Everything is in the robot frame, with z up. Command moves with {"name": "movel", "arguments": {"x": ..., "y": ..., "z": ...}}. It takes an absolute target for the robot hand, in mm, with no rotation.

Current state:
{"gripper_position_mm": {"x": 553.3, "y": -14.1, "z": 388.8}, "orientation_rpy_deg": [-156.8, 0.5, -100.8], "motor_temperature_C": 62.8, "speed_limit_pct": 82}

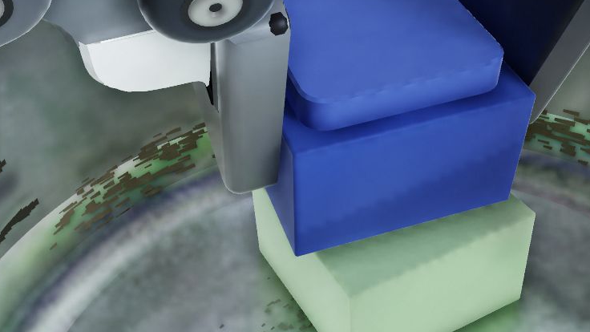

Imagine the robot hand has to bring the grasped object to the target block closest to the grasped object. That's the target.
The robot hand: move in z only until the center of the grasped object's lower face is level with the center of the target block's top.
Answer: {"name": "movel", "arguments": {"x": 553.3, "y": -14.1, "z": 382.3}}
